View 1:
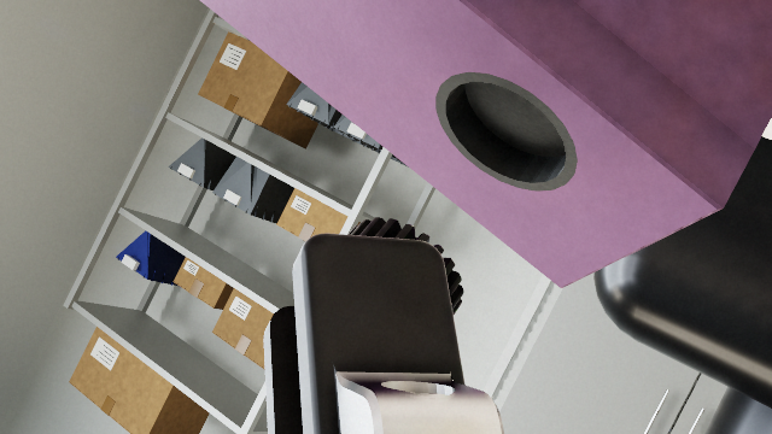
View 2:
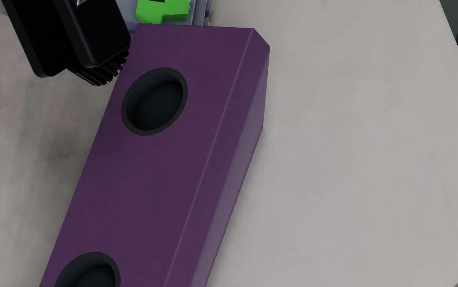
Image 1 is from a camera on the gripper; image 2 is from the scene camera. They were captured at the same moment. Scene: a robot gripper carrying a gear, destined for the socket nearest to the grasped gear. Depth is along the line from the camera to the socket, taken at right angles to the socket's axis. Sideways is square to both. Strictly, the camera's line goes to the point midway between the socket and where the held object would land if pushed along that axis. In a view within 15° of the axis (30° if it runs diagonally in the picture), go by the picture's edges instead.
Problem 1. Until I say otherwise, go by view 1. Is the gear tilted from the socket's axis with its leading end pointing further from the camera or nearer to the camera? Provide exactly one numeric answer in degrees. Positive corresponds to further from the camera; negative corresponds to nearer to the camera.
13
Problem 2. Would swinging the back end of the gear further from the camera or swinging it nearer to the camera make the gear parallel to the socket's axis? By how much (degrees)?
13 degrees further
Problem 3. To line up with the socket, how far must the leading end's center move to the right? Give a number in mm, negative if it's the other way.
0.2
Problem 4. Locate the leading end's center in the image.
(406, 267)
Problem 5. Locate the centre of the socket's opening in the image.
(503, 134)
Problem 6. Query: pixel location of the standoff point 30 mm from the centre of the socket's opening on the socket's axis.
(415, 256)
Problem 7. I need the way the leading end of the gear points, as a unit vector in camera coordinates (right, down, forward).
[0.50, -0.61, 0.62]
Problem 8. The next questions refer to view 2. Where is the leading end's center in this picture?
(108, 59)
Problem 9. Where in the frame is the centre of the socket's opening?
(154, 101)
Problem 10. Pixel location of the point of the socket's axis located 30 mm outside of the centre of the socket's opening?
(112, 62)
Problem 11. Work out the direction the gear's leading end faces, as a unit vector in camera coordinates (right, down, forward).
[0.64, 0.40, 0.65]
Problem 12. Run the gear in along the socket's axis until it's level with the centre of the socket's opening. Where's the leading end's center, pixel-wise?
(154, 101)
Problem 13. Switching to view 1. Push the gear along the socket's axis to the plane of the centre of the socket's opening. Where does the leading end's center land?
(502, 134)
